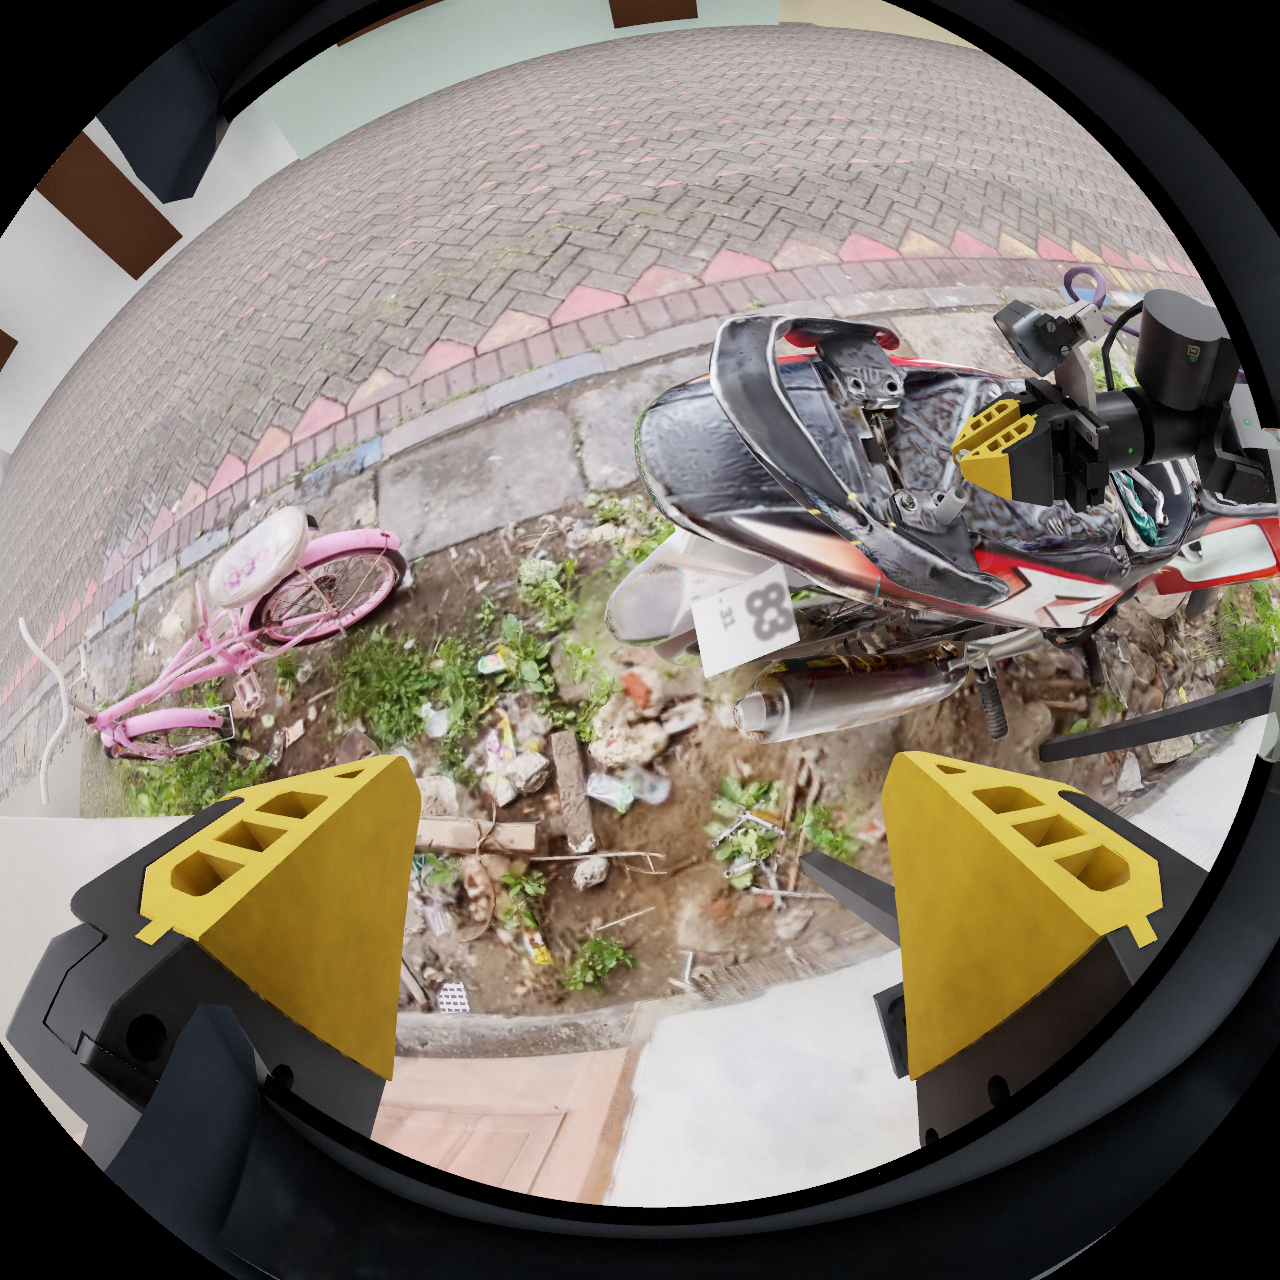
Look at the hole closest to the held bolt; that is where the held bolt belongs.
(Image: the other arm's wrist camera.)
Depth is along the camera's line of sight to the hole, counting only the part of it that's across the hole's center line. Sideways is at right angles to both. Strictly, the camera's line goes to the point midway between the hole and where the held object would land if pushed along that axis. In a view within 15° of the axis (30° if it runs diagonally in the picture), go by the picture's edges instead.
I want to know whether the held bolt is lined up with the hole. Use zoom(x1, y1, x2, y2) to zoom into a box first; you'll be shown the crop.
zoom(900, 440, 1000, 540)
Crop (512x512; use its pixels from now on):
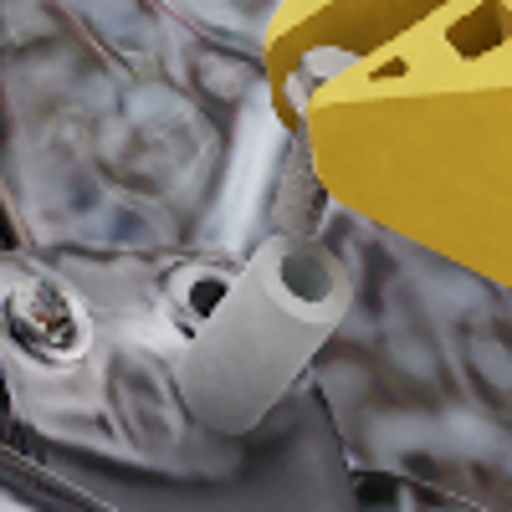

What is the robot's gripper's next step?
Tilt the held bolt's top 15.8° right and 14.3° closer to the camera, pivoting on its lower end. Shift the held bolt 5.5 mm right and 4.4 mm closer to the camera. Then guide it straight in.
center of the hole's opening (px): (305,277)
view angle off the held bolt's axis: 59.5°
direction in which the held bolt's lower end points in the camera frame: [0.12, 0.61, 0.78]
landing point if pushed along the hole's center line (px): (288,234)
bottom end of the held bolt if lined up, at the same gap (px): (310,270)
